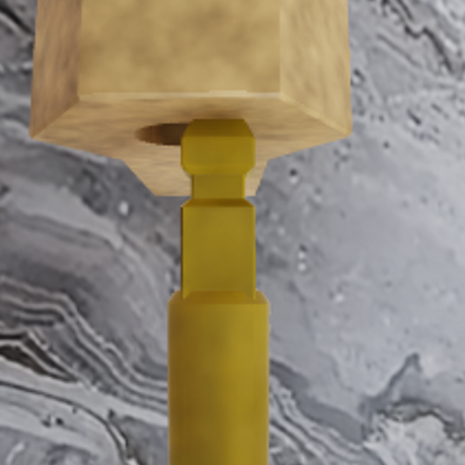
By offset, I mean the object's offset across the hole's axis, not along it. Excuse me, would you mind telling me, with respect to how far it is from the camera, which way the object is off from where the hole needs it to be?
Too near the camera
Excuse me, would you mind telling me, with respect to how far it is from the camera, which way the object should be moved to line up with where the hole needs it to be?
Farther from the camera
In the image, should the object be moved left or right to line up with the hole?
Left
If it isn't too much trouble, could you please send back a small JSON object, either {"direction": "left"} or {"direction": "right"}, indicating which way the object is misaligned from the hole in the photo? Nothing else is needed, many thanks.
{"direction": "right"}
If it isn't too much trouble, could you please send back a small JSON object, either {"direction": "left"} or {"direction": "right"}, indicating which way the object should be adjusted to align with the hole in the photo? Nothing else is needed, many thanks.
{"direction": "left"}
